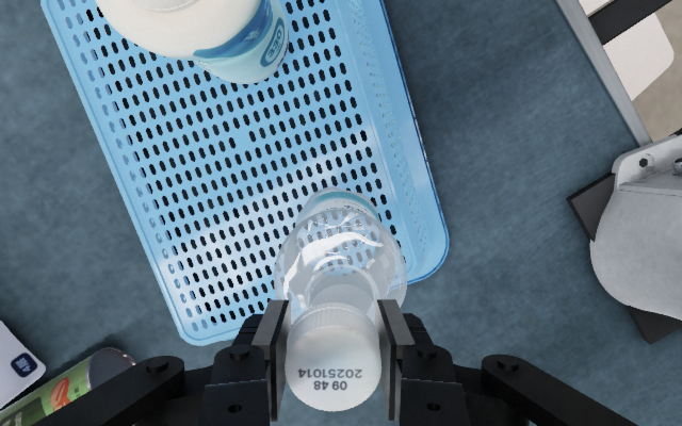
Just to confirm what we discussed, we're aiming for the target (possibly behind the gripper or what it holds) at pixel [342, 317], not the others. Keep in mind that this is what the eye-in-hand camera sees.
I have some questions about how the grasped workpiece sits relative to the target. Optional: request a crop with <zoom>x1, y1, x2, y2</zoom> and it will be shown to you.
<zoom>220, 246, 400, 426</zoom>
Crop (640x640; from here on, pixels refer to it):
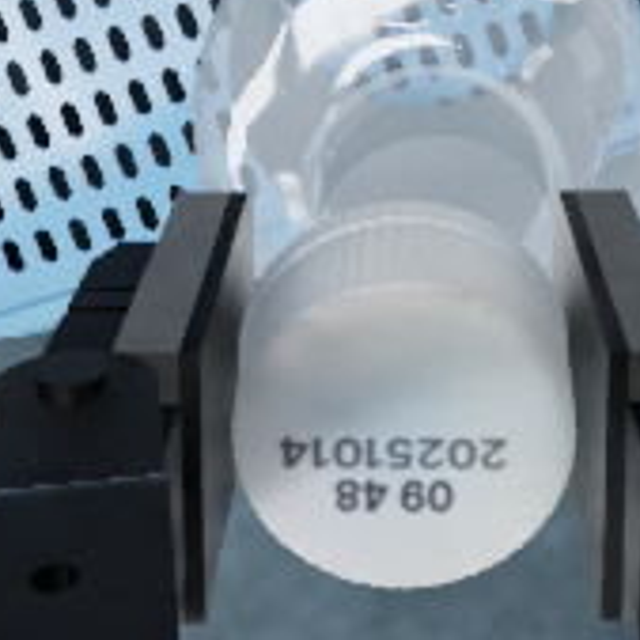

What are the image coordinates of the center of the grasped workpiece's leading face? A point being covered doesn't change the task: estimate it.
x=404, y=351

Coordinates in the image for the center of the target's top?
x=436, y=253

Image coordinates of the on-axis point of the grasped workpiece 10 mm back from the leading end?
x=404, y=412

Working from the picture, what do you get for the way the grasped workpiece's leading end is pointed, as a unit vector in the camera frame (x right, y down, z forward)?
[-0.01, -0.24, 0.97]

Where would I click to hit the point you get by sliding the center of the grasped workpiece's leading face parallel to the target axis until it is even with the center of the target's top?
x=404, y=284

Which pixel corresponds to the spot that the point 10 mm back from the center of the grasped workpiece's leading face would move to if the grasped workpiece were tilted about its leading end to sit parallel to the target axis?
x=404, y=405

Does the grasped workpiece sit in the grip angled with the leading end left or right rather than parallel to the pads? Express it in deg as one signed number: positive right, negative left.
0.4

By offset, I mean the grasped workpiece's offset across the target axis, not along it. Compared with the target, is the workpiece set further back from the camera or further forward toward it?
Further back

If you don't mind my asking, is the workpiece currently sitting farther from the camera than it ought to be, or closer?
farther

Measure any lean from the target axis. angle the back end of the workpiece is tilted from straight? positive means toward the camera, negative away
-4.0°

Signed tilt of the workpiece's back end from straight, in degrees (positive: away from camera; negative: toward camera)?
+4.0°
